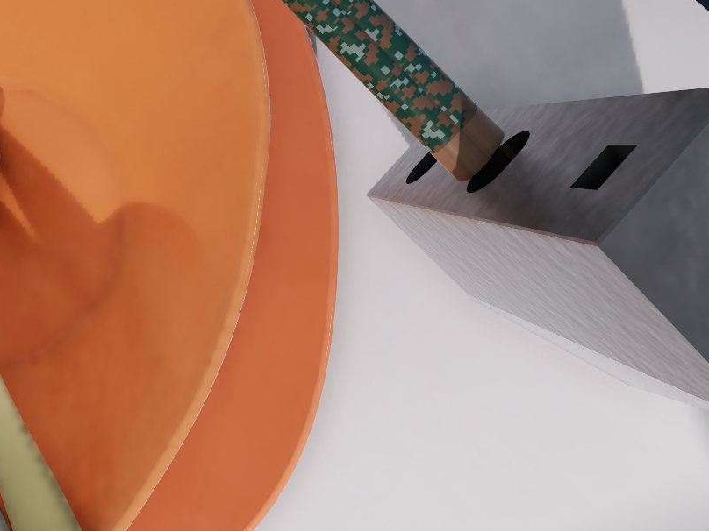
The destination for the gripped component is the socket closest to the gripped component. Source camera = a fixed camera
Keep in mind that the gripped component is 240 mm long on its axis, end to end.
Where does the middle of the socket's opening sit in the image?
(497,161)

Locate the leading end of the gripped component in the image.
(483,158)

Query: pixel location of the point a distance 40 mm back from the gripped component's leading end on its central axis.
(341,14)

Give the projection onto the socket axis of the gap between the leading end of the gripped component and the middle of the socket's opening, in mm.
1.6 mm

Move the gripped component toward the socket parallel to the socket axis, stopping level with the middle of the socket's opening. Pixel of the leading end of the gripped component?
(488,164)

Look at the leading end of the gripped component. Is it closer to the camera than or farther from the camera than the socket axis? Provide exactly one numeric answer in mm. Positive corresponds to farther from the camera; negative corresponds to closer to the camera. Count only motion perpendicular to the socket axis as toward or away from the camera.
3.6
